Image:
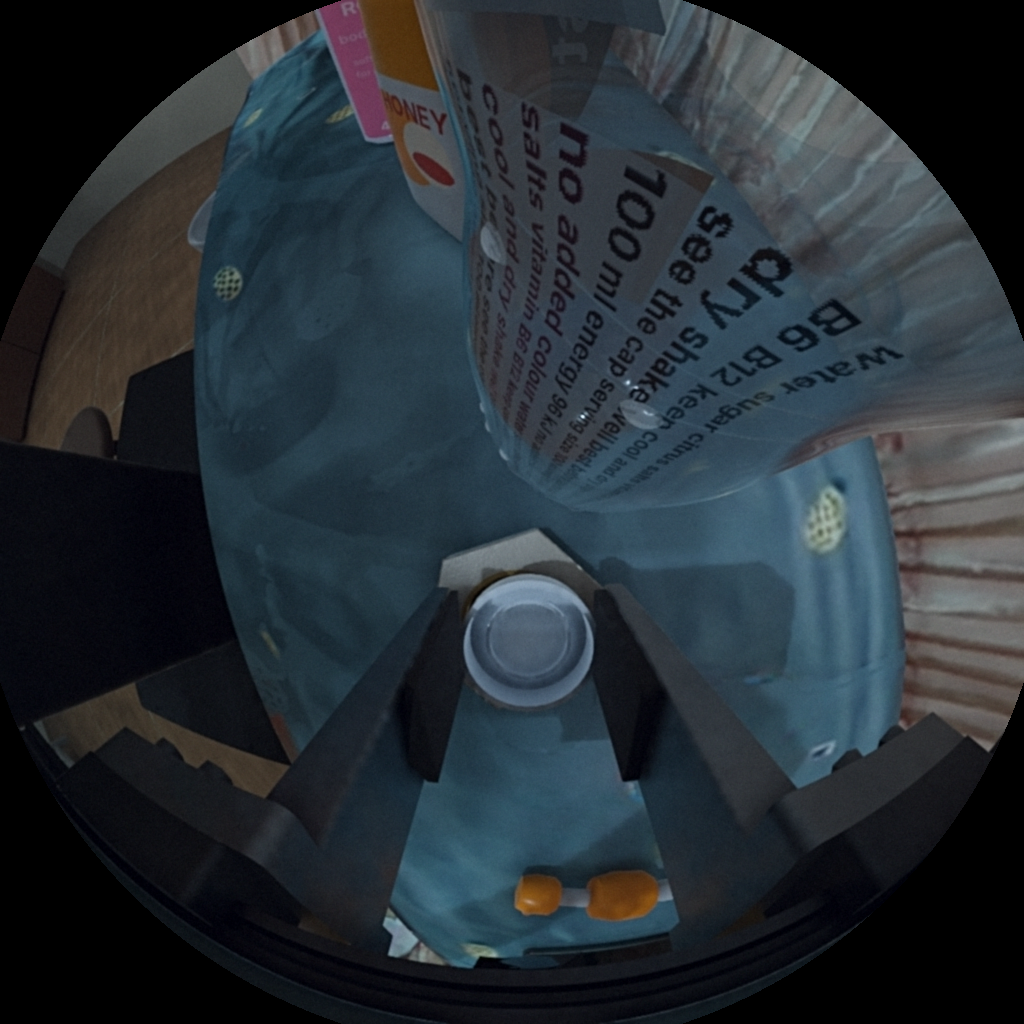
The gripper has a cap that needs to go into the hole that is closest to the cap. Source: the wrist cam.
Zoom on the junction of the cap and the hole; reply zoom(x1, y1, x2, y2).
zoom(420, 440, 690, 710)
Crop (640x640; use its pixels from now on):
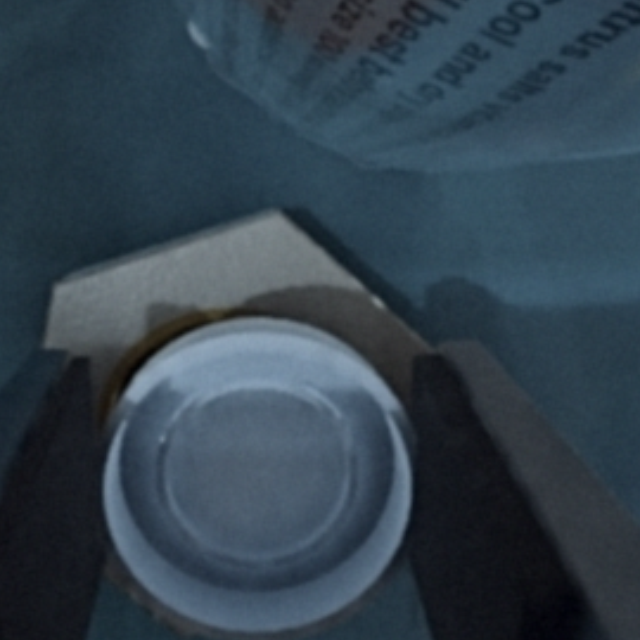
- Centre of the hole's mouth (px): (229, 440)
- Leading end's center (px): (256, 463)
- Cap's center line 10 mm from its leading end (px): (257, 491)
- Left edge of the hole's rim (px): (106, 438)
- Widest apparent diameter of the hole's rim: 246 px
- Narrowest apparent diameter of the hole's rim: 232 px
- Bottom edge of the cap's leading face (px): (255, 596)
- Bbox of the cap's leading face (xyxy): [107, 316, 405, 596]
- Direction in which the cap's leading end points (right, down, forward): [0.03, 0.04, 1.00]
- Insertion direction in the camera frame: [0.01, 0.03, 1.00]
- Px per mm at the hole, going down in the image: 6.4
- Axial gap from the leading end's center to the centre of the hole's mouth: 29.7 mm
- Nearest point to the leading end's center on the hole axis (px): (230, 510)
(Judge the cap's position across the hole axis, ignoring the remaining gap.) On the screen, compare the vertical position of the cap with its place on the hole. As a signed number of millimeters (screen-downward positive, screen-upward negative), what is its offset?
-5.8 mm
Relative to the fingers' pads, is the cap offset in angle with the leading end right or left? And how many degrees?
0 degrees
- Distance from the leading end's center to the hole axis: 6.5 mm
